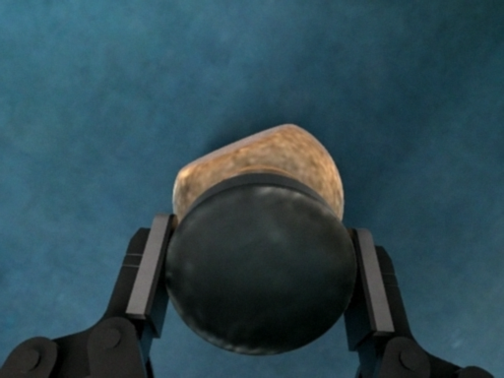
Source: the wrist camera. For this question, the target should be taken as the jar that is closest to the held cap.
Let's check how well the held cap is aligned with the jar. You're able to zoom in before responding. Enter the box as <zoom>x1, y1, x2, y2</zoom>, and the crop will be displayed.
<zoom>80, 78, 380, 378</zoom>
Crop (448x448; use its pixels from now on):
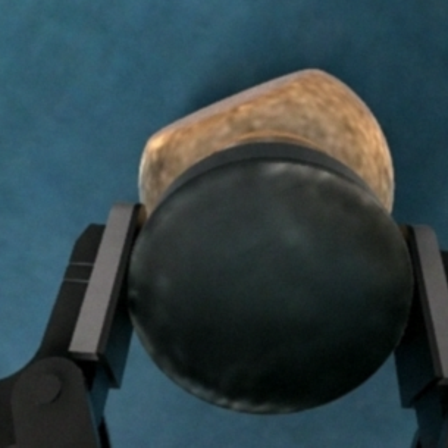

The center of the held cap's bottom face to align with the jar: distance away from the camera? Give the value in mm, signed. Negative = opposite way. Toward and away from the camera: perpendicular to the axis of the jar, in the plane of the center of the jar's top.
-4.9

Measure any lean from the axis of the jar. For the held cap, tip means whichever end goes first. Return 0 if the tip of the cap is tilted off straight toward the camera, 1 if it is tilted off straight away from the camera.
0
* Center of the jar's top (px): (269, 234)
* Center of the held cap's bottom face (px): (268, 265)
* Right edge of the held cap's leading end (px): (395, 256)
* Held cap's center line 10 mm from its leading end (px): (269, 285)
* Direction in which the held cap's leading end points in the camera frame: [0.00, -0.27, 0.96]
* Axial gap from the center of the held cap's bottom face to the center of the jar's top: 9.1 mm
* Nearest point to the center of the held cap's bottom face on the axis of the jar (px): (270, 246)
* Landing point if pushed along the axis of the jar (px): (267, 251)
